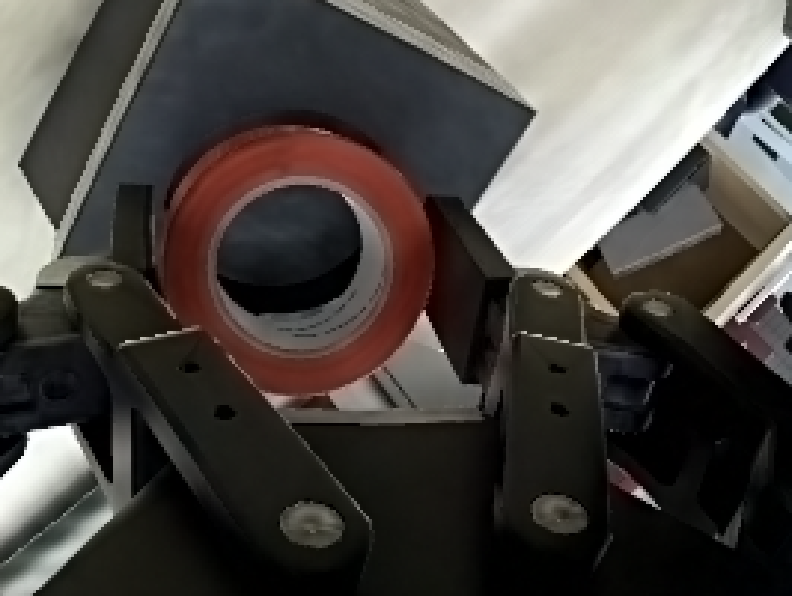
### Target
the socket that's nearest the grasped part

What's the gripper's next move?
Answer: Swing the grasped part's tail end 5.3° left and 19.5° farther from the camera, pivoting on its leading end. Move the grasped part 0.8 mm right and 1.1 mm farther from the camera. Then slide it straight in.
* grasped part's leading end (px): (286, 246)
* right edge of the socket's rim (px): (398, 188)
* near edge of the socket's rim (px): (256, 110)
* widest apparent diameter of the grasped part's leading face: 246 px
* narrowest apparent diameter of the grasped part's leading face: 237 px
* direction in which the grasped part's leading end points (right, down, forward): [-0.05, -0.17, 0.98]
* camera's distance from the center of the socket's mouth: 19.0 cm
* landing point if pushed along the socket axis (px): (278, 214)
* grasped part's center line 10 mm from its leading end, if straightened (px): (293, 273)
